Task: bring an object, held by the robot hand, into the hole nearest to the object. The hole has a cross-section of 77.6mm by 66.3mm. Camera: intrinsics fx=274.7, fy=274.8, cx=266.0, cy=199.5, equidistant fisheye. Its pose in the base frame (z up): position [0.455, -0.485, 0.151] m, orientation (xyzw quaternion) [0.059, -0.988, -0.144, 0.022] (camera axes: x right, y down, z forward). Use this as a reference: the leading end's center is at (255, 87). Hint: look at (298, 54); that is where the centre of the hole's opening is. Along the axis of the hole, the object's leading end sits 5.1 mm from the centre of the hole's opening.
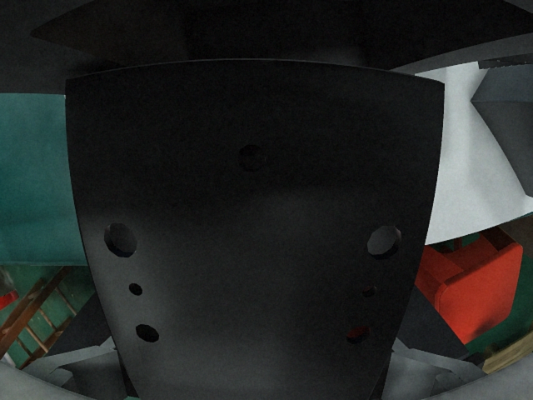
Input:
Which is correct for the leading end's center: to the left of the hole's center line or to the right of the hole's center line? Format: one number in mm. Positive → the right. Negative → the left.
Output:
-11.0
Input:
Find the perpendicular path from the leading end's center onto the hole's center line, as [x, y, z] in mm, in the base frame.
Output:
[-9.7, -2.2, 14.5]
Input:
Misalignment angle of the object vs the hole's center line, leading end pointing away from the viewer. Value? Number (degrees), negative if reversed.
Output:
+0.6
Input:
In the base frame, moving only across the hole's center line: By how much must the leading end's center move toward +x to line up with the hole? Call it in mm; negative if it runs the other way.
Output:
-9.7
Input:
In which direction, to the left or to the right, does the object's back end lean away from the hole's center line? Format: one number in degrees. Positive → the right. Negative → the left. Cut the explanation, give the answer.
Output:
-6.8
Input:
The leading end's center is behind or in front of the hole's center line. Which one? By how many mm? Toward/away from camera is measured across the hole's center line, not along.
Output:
behind, 13.8 mm
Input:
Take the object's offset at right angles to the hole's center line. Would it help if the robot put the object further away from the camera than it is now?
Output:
No
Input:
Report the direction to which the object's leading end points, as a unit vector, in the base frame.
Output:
[0.11, -0.99, 0.00]
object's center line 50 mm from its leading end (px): (254, 258)
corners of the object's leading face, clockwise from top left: (62, 77), (447, 81), (332, 101), (180, 100)
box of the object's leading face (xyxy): [62, 77, 447, 101]
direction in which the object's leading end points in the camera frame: [0.02, -0.96, -0.28]
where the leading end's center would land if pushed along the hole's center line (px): (253, 69)
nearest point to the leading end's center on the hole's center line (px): (300, 76)
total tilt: 6.8°
